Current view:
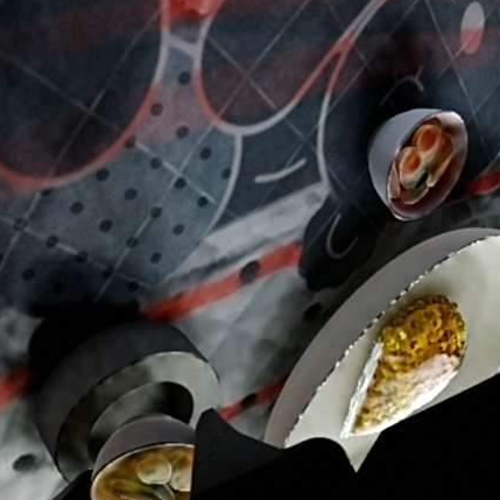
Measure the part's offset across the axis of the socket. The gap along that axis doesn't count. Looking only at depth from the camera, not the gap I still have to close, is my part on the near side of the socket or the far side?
It's on the near side.

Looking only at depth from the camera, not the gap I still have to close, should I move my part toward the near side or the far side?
Toward the far side.

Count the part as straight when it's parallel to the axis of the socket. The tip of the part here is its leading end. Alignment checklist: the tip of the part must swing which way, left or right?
left
